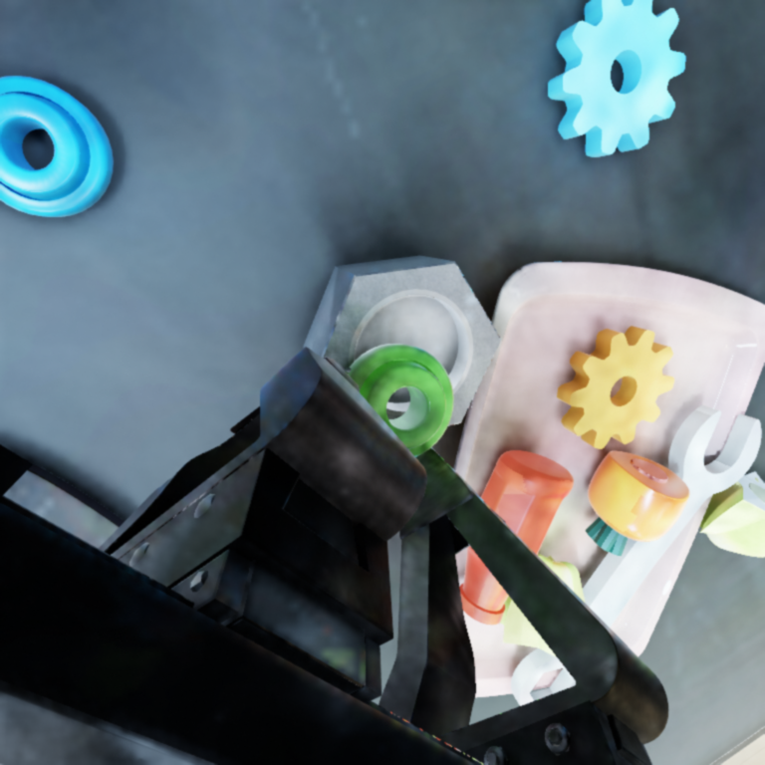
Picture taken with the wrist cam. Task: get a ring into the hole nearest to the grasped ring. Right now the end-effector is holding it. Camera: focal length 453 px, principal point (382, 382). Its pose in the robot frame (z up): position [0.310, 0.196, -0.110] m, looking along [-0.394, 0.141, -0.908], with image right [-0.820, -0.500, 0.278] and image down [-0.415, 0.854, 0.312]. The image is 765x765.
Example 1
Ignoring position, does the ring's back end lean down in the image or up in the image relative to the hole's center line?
up

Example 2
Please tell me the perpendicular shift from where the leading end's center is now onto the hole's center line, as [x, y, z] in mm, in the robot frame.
[-2.6, -14.4, 0.0]

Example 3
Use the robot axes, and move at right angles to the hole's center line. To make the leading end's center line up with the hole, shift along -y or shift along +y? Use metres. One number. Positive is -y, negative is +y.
0.0144

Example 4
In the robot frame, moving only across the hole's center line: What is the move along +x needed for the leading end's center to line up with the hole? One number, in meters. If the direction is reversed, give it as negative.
-0.0026

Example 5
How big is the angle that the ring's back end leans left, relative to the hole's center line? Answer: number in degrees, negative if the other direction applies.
-3

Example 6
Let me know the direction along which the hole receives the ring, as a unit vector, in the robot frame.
[0.00, 0.00, -1.00]

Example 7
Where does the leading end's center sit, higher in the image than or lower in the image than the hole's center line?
lower

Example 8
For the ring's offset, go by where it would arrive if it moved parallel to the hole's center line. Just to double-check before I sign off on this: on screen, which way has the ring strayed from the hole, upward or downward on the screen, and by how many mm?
Downward, 11.0 mm

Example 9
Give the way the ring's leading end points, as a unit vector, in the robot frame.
[-0.05, 0.17, -0.98]

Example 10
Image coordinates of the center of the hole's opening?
(413, 356)

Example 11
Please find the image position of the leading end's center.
(391, 400)

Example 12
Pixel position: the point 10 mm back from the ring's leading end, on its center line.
(403, 407)

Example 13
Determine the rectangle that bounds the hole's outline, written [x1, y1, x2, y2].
[354, 294, 468, 411]

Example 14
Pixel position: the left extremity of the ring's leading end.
(335, 407)

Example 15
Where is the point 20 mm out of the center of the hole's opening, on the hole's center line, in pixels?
(437, 374)

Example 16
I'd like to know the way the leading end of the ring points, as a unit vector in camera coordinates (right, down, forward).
[-0.32, -0.14, 0.94]

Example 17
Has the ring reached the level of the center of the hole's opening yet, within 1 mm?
no

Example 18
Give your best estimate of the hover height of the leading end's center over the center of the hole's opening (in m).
0.0086 m

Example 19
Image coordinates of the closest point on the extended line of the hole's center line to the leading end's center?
(422, 363)

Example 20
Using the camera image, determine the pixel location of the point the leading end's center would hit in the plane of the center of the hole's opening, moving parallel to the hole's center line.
(383, 391)
